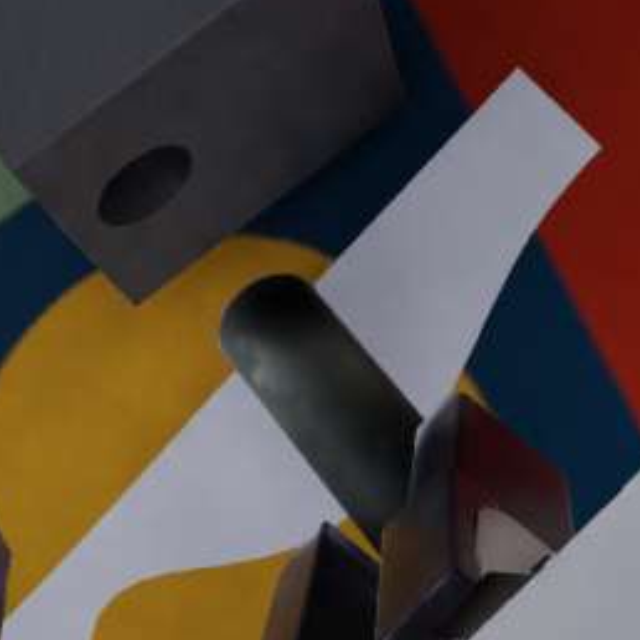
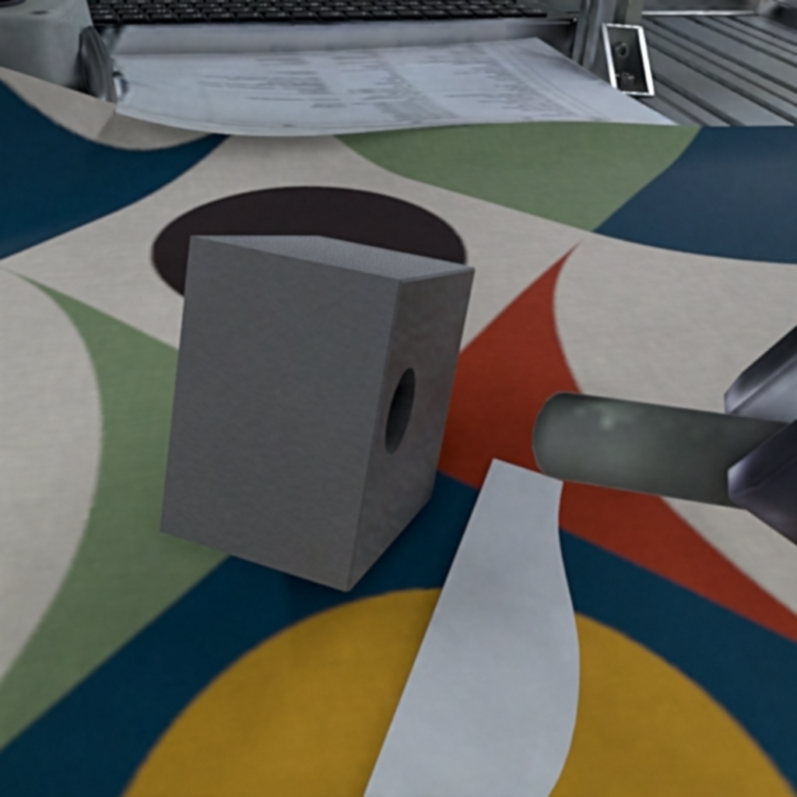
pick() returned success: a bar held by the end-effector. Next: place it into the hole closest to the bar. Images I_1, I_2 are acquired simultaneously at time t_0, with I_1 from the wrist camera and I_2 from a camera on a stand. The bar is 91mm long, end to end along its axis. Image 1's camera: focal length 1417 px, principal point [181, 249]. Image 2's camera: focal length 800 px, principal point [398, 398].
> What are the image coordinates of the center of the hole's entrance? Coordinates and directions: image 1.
[145, 186]
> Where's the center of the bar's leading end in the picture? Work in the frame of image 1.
[248, 297]
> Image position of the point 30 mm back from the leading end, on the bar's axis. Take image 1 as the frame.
[378, 458]
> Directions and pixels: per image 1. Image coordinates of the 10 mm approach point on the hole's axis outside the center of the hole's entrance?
[182, 234]
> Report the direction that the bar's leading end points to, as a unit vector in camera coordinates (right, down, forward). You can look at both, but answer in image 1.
[-0.53, -0.67, 0.52]
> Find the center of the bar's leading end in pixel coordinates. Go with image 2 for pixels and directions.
[533, 431]
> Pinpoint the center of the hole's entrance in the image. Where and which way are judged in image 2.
[400, 411]
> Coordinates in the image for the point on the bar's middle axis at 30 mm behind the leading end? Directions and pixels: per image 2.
[705, 457]
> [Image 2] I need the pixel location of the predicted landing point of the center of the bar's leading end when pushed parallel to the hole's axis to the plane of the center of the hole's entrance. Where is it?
[405, 399]
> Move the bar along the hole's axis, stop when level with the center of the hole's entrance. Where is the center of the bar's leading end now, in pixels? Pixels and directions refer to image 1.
[153, 172]
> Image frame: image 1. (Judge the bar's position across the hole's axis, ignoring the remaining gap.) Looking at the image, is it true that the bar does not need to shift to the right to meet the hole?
Yes
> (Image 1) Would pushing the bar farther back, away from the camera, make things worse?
No
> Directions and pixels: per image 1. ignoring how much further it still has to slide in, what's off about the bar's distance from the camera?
it's too close
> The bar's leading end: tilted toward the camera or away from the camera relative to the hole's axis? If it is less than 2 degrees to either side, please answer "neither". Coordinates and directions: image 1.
away
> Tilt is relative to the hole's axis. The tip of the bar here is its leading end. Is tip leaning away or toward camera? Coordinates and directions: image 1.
away
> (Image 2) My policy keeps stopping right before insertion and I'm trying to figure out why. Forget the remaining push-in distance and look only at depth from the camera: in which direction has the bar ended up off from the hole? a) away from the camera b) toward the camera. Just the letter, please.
a
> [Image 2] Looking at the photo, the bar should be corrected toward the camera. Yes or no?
Yes
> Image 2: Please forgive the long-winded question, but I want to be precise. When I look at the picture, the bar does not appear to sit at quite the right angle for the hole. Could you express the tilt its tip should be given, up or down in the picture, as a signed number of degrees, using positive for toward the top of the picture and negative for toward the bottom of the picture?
+5.4°
